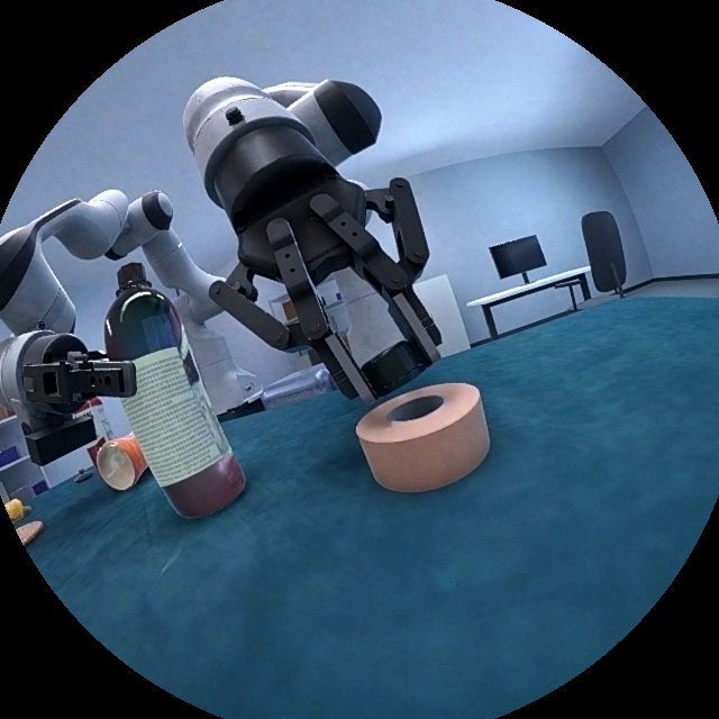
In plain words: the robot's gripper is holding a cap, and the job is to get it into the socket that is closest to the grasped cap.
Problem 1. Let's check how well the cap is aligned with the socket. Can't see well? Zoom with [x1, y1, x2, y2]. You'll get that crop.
[360, 320, 480, 440]
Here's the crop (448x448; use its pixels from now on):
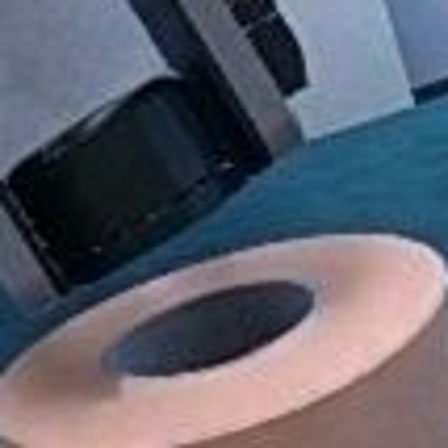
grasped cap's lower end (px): (160, 234)
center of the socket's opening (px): (212, 326)
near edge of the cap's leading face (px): (159, 246)
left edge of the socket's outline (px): (110, 359)
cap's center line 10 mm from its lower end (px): (123, 174)
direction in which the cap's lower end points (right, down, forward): [0.52, 0.85, -0.08]
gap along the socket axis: 16.0 mm
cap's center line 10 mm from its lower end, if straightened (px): (137, 168)
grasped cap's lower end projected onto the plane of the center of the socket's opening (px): (193, 336)
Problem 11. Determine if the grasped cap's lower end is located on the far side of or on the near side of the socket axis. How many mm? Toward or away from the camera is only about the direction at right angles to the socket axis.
near side, 1.5 mm
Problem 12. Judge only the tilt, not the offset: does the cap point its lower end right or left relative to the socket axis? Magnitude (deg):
right, 13 degrees
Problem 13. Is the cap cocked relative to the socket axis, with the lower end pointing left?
no
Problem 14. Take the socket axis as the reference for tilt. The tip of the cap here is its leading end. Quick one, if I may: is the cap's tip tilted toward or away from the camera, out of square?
Toward
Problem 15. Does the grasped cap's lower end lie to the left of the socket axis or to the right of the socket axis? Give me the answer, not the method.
left
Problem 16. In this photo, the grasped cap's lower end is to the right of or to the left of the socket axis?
left
